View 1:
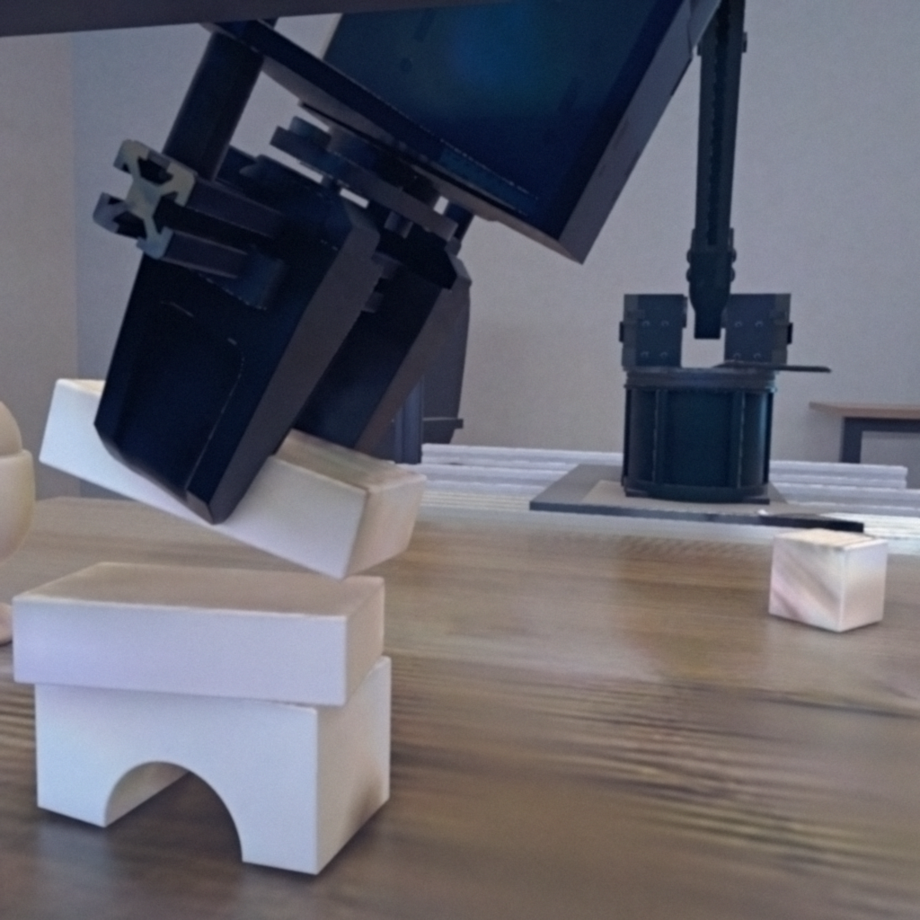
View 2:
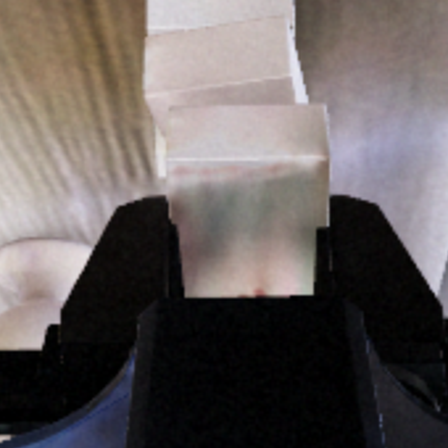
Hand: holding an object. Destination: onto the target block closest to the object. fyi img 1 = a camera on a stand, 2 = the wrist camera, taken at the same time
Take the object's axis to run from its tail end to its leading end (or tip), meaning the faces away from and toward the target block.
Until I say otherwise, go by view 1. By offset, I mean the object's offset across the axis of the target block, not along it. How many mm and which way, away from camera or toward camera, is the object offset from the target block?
2.9 mm toward the camera.
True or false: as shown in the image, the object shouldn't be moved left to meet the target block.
False
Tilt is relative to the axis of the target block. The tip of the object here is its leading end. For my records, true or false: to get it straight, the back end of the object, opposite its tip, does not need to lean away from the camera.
False
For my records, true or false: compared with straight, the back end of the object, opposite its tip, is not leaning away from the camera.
True
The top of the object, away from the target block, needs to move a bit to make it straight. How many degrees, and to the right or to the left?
14° to the left
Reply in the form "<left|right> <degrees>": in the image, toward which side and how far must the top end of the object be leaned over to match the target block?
left 14
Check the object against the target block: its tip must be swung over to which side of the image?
Right
